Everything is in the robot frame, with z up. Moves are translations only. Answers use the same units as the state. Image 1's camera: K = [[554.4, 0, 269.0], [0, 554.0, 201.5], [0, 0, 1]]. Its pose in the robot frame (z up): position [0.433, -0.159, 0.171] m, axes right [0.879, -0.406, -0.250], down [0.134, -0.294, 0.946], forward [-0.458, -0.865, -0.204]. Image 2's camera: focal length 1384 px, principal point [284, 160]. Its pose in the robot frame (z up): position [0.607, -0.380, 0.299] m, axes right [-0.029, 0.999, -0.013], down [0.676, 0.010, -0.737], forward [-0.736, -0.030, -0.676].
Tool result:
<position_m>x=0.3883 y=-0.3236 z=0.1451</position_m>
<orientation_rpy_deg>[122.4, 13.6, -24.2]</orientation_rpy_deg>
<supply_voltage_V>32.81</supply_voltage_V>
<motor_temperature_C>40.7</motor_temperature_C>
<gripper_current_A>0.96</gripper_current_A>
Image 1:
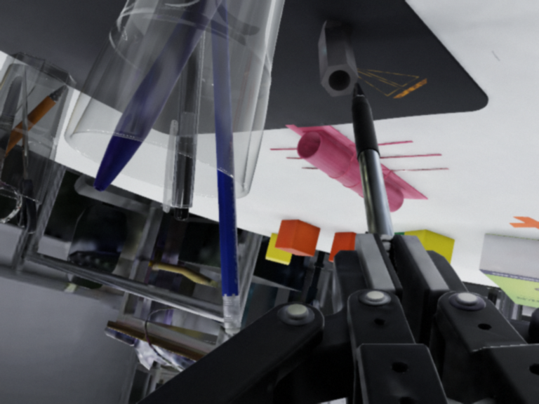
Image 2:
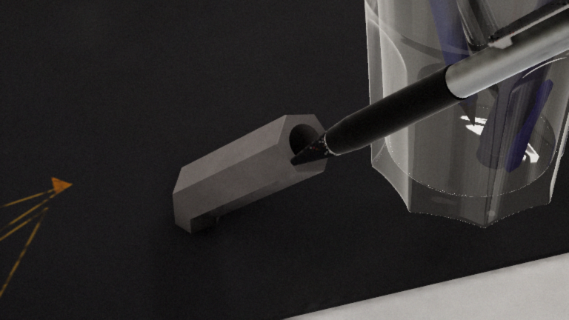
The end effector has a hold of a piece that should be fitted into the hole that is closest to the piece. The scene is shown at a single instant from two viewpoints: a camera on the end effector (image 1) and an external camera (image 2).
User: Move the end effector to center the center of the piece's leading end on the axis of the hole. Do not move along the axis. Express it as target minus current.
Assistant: x=-0.0072 y=0.0040 z=0.0010
